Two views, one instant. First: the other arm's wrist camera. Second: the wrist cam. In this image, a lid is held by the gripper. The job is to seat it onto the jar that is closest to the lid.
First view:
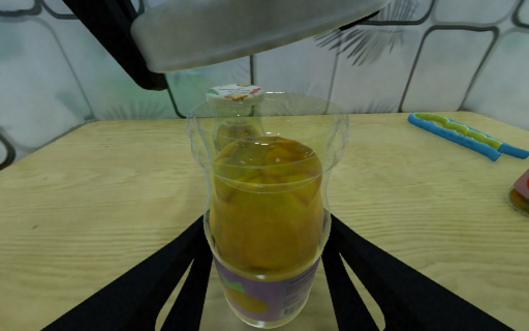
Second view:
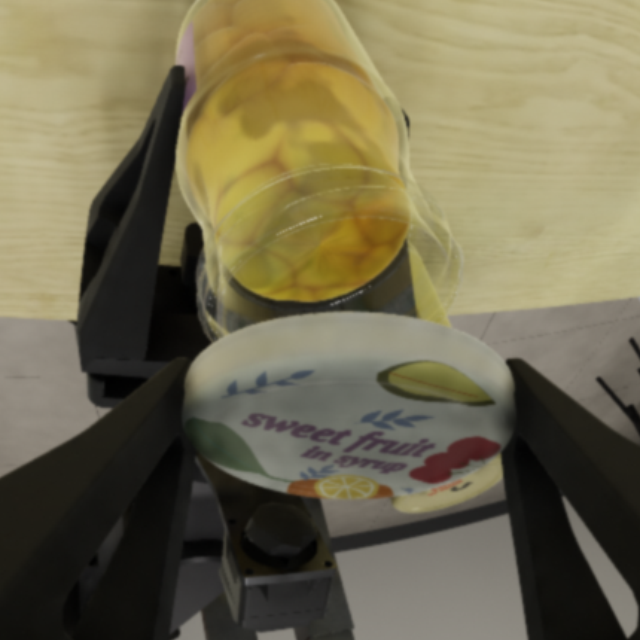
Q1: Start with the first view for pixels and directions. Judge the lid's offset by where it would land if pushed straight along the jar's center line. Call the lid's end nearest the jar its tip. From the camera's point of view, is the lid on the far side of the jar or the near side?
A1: The near side
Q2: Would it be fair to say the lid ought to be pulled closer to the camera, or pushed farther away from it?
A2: pushed
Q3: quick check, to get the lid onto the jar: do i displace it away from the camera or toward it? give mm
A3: away from the camera, 2.5 mm
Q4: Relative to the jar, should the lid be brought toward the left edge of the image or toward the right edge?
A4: It should be brought toward the right edge.
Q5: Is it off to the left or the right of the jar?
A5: left
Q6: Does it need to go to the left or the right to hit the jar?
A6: right
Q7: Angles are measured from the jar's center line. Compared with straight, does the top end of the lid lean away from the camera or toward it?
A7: toward
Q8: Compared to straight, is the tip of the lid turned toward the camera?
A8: No
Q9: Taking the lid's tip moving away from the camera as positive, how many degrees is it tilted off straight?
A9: 5°
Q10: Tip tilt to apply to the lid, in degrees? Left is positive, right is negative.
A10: +13°
